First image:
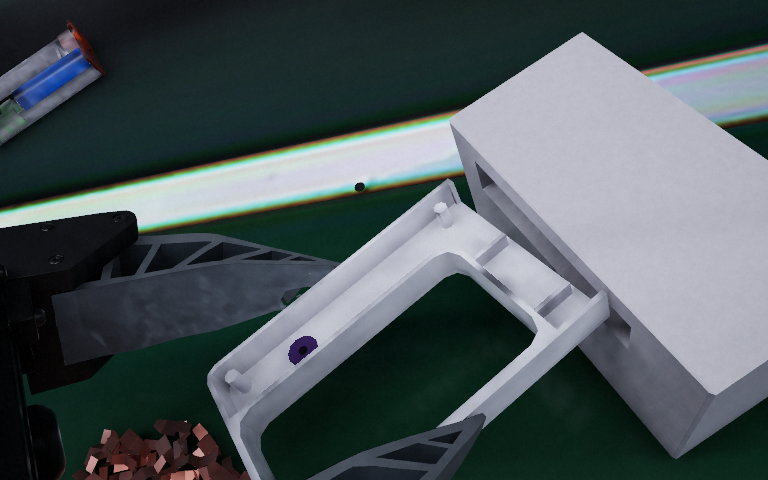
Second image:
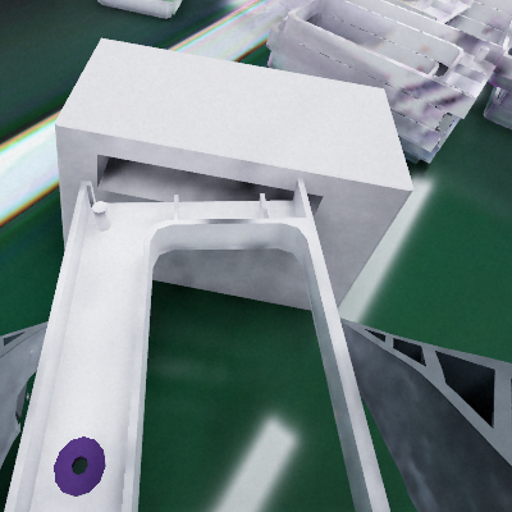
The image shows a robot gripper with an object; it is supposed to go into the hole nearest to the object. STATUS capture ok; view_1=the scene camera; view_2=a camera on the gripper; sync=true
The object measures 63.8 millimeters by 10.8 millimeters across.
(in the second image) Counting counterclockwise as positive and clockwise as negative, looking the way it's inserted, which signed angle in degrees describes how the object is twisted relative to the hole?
8°

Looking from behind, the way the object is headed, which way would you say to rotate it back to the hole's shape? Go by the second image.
Clockwise.

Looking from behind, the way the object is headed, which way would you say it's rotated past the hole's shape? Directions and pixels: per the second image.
Counterclockwise.

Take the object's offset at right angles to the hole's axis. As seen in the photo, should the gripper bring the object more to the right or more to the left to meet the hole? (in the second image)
It should bring it more to the right.

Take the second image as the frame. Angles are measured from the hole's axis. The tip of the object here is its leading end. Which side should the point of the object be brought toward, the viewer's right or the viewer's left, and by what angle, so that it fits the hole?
The viewer's right, 8°

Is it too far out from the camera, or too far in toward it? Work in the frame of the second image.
Too far in toward the camera, 4.4 mm.
